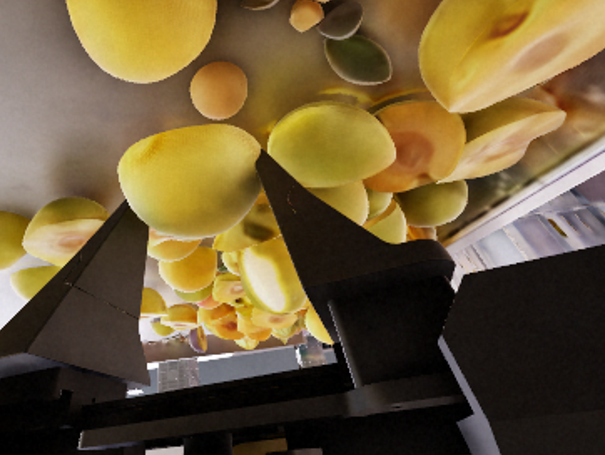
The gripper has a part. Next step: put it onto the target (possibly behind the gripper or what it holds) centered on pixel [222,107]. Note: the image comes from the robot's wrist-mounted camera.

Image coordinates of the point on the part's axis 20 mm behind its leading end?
(196, 207)
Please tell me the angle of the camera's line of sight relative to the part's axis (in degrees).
54
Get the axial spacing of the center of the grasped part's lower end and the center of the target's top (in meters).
0.0307
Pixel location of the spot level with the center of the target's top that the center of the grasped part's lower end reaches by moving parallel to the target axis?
(187, 119)
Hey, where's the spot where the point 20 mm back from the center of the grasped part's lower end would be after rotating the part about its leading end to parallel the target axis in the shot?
(196, 207)
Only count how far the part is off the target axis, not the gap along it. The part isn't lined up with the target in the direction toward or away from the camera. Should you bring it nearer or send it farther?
Nearer
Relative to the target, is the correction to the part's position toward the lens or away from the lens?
Toward the lens
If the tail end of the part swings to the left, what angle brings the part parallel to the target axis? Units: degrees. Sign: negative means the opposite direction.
1
